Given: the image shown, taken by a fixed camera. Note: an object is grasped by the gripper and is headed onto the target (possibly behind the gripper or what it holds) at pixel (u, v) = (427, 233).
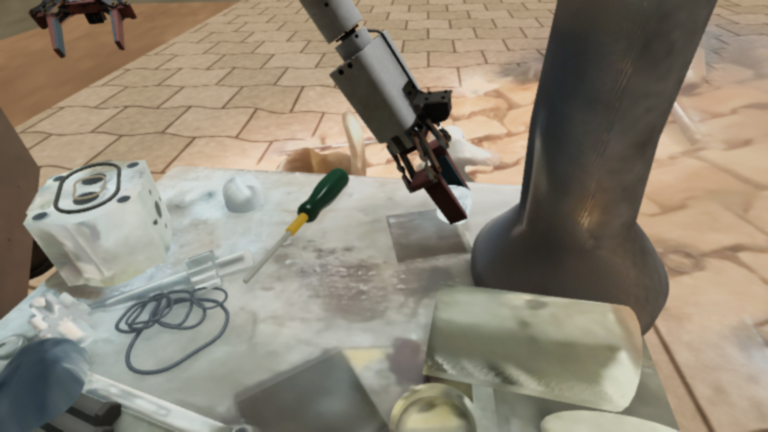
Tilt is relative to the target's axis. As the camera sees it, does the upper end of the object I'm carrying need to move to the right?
No
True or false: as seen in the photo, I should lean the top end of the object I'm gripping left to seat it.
True
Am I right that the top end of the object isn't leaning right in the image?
No
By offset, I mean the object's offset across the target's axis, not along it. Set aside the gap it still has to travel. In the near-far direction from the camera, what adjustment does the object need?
Move it nearer the camera.
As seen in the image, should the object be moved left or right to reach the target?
Left
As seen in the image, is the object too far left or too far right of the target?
Too far right
